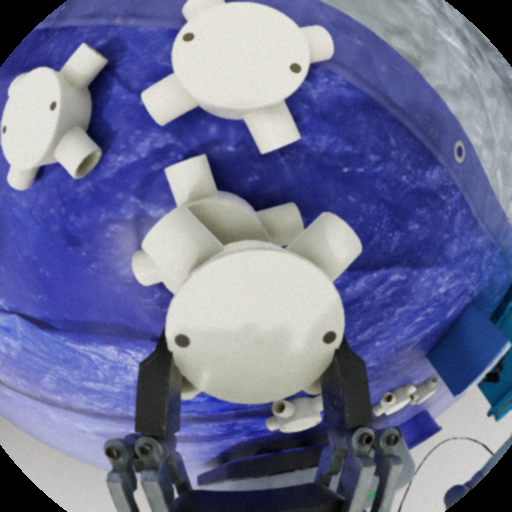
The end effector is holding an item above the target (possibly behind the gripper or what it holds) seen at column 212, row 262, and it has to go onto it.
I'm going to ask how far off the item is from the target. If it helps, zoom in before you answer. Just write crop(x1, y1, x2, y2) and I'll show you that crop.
crop(140, 160, 400, 420)
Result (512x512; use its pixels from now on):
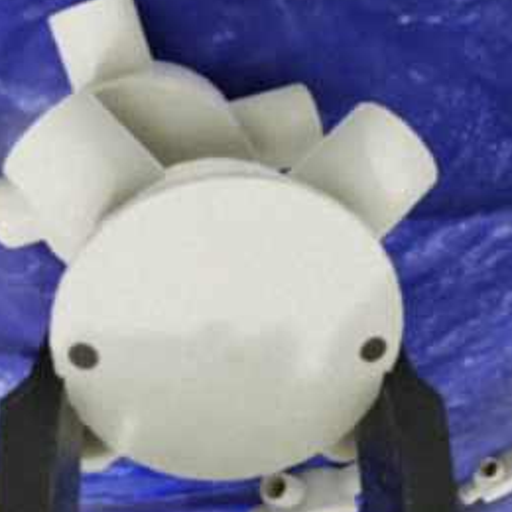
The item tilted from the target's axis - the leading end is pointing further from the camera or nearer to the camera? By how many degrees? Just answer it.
further, 17.7°
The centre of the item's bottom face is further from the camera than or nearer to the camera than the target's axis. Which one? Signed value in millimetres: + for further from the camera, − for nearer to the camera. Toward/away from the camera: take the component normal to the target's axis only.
14.7
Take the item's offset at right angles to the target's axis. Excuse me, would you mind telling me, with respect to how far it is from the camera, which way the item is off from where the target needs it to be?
Too far from the camera
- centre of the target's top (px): (142, 200)
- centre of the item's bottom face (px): (217, 285)
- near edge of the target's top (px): (136, 79)
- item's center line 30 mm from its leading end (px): (230, 343)
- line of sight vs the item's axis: 22.4°
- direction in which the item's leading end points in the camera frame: [-0.10, -0.16, 0.98]
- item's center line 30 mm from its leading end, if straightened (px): (232, 377)
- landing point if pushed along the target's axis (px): (211, 243)
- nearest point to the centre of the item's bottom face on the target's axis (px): (138, 240)
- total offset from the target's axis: 23.9 mm
